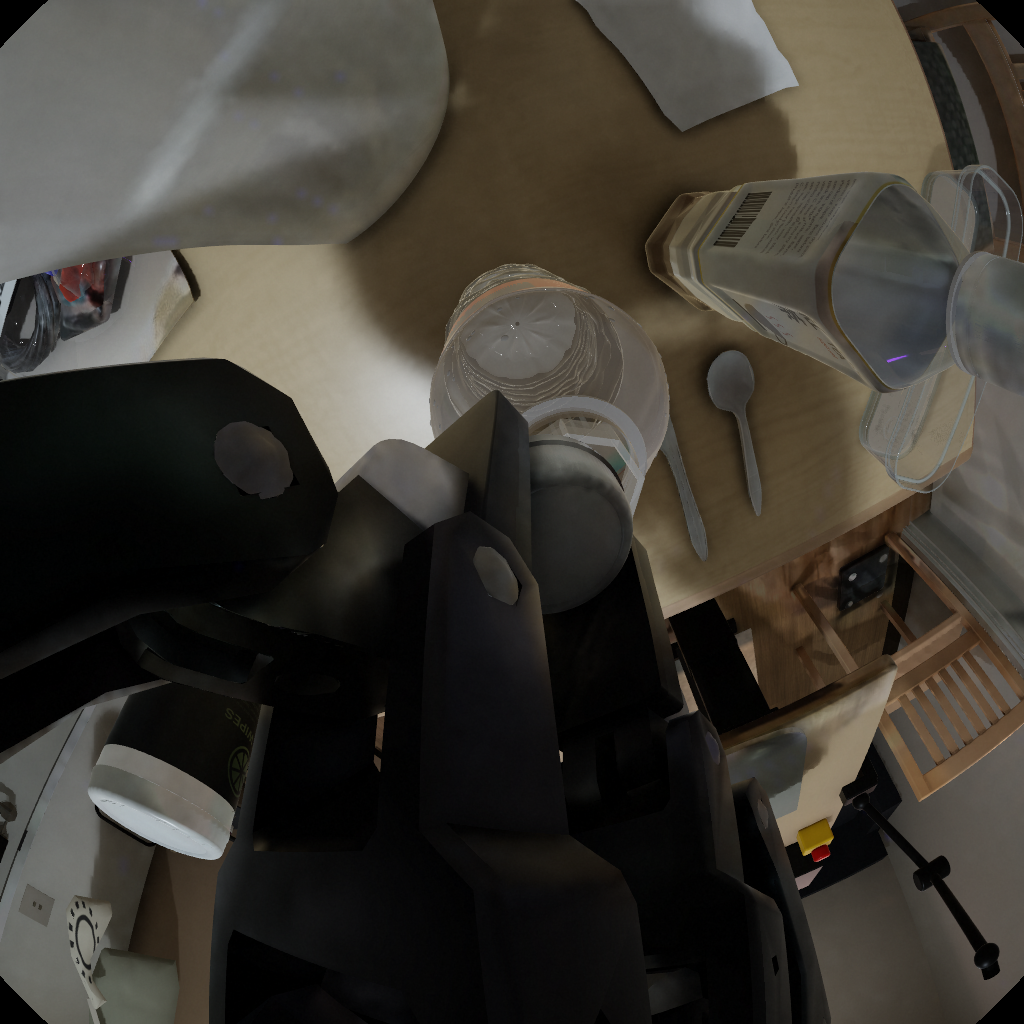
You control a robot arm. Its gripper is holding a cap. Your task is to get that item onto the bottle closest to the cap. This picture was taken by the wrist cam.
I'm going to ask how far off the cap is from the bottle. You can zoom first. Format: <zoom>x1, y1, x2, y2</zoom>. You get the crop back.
<zoom>300, 330, 720, 750</zoom>
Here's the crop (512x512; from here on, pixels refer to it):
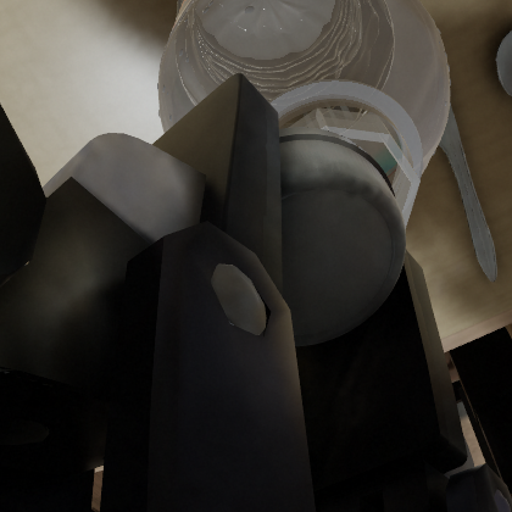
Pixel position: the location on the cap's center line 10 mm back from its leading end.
[310, 262]
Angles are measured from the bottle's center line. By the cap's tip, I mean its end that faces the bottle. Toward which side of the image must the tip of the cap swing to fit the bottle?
Right
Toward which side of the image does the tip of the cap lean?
Left
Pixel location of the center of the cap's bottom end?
[290, 227]
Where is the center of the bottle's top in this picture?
[341, 200]
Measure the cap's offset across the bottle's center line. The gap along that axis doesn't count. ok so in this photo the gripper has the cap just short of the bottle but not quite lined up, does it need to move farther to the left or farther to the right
farther to the right
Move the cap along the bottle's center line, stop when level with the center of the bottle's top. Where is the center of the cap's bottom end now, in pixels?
[286, 209]
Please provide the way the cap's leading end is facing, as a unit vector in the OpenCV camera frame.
[-0.20, -0.42, 0.88]
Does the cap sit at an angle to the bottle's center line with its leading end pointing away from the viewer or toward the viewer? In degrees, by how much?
3.8° away
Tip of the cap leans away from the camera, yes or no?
Yes
